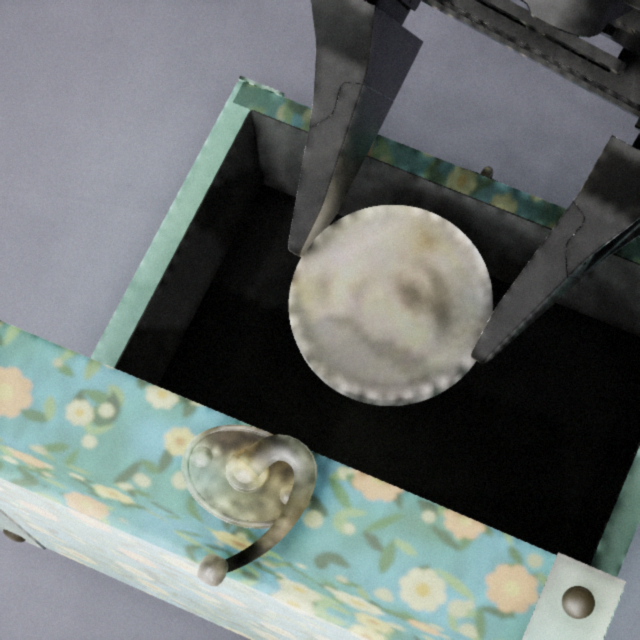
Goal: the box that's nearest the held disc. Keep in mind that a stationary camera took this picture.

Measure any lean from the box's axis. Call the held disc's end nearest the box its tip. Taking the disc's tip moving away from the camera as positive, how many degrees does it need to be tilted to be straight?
-4.9°

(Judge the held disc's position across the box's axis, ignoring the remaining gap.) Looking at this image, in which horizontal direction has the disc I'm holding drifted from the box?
To the left.

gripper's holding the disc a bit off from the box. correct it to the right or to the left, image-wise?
to the right

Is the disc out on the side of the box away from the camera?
Yes

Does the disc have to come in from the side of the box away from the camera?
Yes

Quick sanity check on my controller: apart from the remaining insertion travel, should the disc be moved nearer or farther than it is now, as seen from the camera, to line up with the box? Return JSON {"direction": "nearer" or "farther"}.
{"direction": "nearer"}

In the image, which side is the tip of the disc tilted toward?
Right
